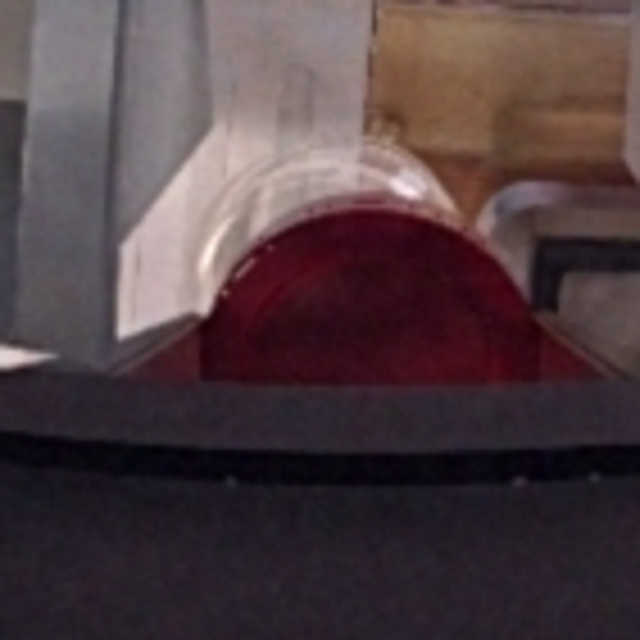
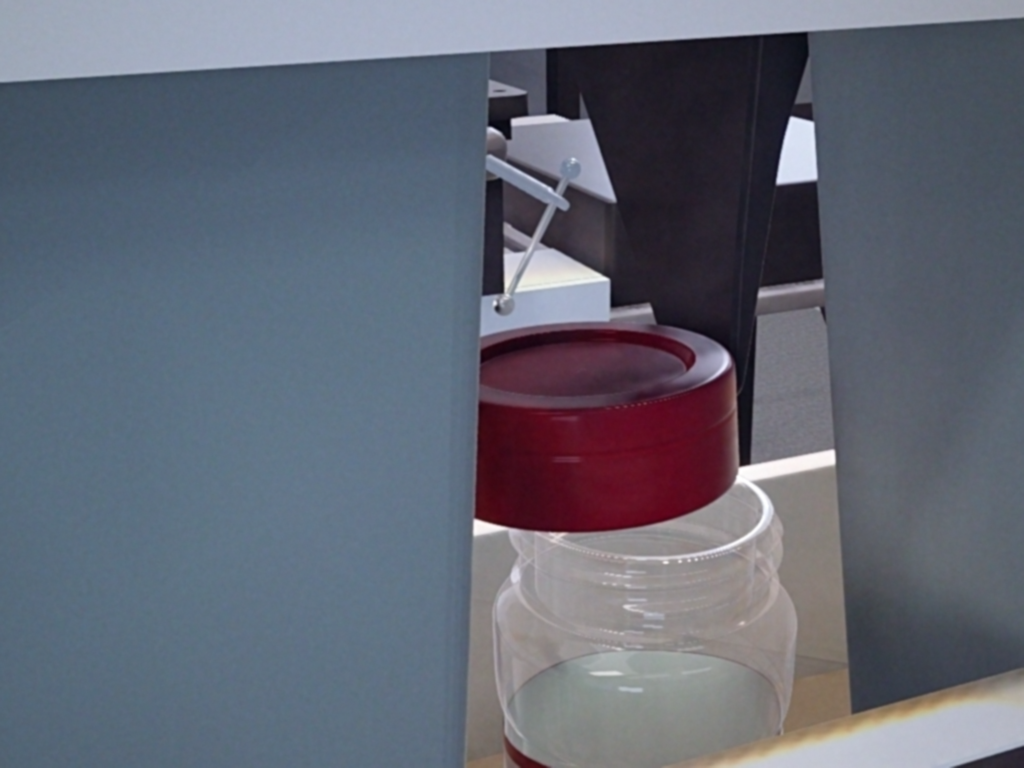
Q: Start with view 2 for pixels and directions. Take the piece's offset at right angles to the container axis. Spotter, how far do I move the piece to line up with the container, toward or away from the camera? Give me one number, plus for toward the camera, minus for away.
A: +2.0 mm

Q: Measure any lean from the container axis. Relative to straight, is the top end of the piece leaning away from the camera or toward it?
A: It leans 2 degrees away from the camera.

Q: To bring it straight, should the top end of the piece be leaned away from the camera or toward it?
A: Lean it 2 degrees toward the camera.

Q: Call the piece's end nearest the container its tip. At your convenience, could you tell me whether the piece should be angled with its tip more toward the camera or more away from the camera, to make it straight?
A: Away

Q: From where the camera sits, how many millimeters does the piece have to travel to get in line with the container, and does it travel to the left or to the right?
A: 9.1 mm, to the right

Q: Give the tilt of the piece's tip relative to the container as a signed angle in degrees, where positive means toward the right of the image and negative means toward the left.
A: +2°
